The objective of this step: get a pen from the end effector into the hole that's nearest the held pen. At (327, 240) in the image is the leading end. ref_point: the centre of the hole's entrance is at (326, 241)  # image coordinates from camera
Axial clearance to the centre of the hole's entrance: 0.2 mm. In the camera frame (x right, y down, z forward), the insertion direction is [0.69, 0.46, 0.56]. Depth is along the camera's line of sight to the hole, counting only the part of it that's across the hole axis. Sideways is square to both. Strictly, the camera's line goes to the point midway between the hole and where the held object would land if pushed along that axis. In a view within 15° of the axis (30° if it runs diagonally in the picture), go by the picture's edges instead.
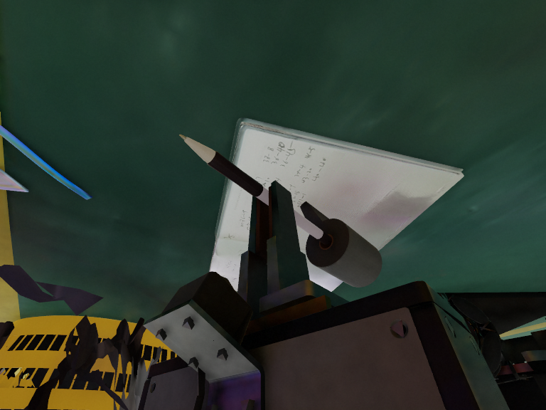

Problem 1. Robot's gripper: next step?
Move the pen 2 mm down in the image. Then slide it straight in.
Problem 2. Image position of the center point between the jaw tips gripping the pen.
(271, 195)
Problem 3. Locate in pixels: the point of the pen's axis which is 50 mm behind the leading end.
(288, 212)
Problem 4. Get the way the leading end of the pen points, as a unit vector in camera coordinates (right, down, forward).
[0.67, 0.47, 0.58]
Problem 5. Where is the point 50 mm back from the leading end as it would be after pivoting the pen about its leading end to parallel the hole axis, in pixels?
(287, 213)
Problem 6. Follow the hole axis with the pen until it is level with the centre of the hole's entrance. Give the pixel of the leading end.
(327, 240)
